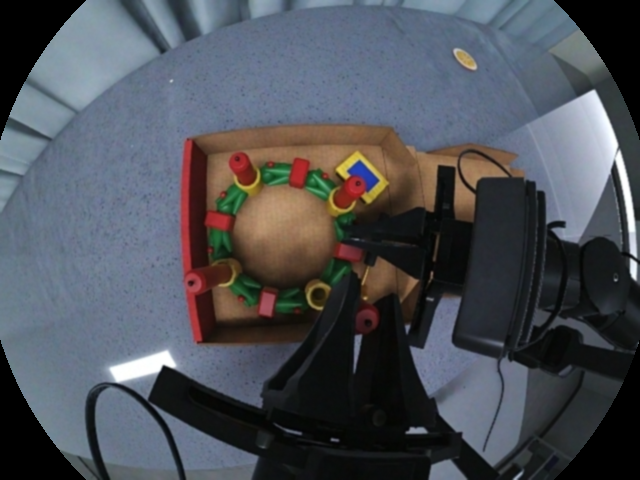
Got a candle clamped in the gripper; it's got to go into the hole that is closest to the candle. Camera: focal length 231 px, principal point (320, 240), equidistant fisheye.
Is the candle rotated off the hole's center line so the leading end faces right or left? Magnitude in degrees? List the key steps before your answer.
Leading end at (336, 293)
50 mm back along its center line: (354, 310)
If it were straight, that would be at (353, 310)
The difference has a component of 1.6 px right
At about 1.74 px/mm, that's 1.6 / 1.74 = 0.9 mm
Its rear end leans asin(0.9 / 50) = 1° that way, so its leading end points left
Answer: 1° left
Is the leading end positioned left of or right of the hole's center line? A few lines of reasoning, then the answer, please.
Leading end at (336, 293), hole at (320, 296)
Gap along the axis ≈ 24.7 mm
Pushed straight in, it lands at (331, 288)
Its miss has a component of 10.5 px right
Scale that way ≈ 1.14 px/mm
Offset = 10.5 / 1.14 = 9.2 mm
Answer: Right
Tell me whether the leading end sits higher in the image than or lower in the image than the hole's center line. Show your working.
Leading end at (336, 293), hole at (320, 296)
Gap along the axis ≈ 24.7 mm
Pushed straight in, it lands at (331, 288)
Its miss has a component of 7.8 px up in the image
Scale that way ≈ 1.13 px/mm
Offset = 7.8 / 1.13 = 6.9 mm
Answer: Higher
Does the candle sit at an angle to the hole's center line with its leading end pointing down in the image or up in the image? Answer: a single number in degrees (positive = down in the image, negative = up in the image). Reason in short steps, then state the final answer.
Leading end at (336, 293)
50 mm back along its center line: (354, 310)
If it were straight, that would be at (353, 310)
The difference has a component of 0.5 px down in the image
At about 1.72 px/mm, that's 0.5 / 1.72 = 0.3 mm
Its rear end leans asin(0.3 / 50) = 0° that way
Answer: 0
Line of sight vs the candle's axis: 16°
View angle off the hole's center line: 13°
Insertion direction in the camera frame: [-0.12, 0.04, 0.99]
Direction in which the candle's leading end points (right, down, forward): [-0.14, 0.04, 0.99]
